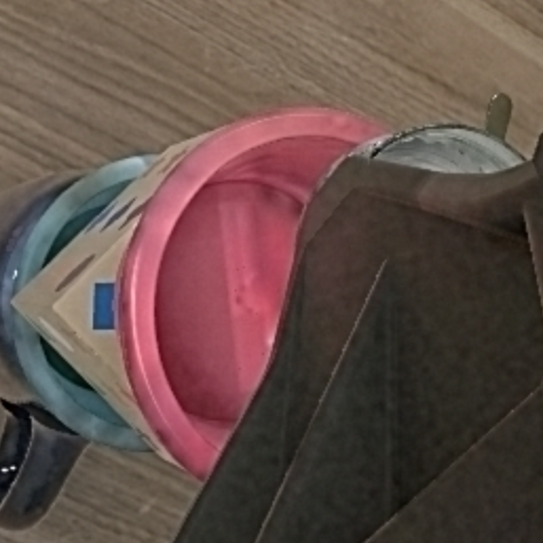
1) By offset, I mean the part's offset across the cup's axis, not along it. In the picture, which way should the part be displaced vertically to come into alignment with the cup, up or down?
Down
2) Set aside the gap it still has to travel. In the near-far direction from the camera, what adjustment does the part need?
Move it farther from the camera.
